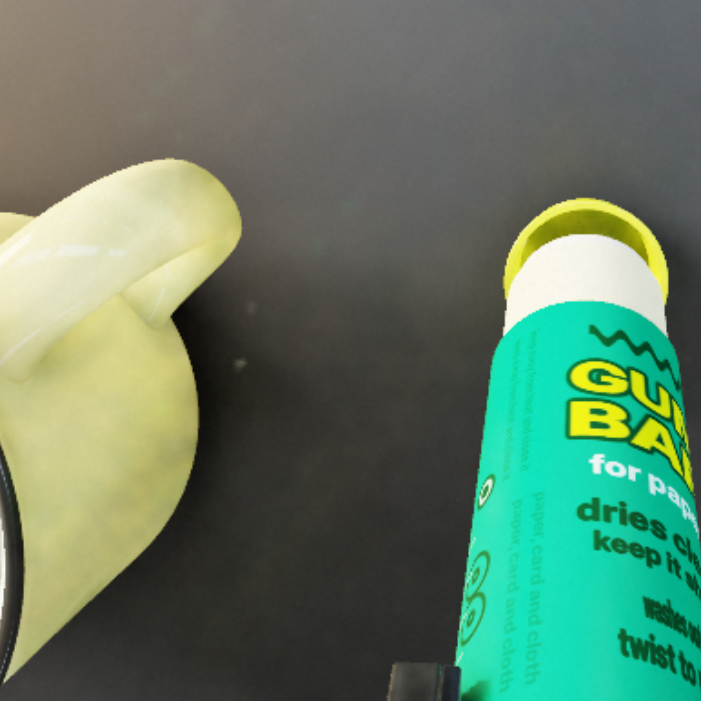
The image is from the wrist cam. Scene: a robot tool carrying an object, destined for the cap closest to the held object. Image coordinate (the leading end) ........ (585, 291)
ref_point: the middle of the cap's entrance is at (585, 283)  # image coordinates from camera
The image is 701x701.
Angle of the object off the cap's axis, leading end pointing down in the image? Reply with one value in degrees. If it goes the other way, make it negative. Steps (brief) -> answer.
Leading end at (585, 291)
50 mm back along its center line: (584, 499)
If it were straight, that would be at (588, 336)
The difference has a component of 173.2 px down in the image
At about 7.38 px/mm, that's 173.2 / 7.38 = 23.5 mm
Its rear end leans asin(23.5 / 50) = 28° that way, so its leading end points up in the image
So: -28
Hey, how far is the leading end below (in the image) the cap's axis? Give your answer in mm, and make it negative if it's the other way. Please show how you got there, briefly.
Leading end at (585, 291), cap at (585, 283)
Gap along the axis ≈ 9.8 mm
Pushed straight in, it lands at (584, 285)
Its miss has a component of 2.5 px down in the image
Scale that way ≈ 5.32 px/mm
Offset = 2.5 / 5.32 = 0.5 mm
So: 0.5
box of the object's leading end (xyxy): [515, 232, 654, 347]
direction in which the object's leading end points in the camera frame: [0.05, -0.57, 0.82]
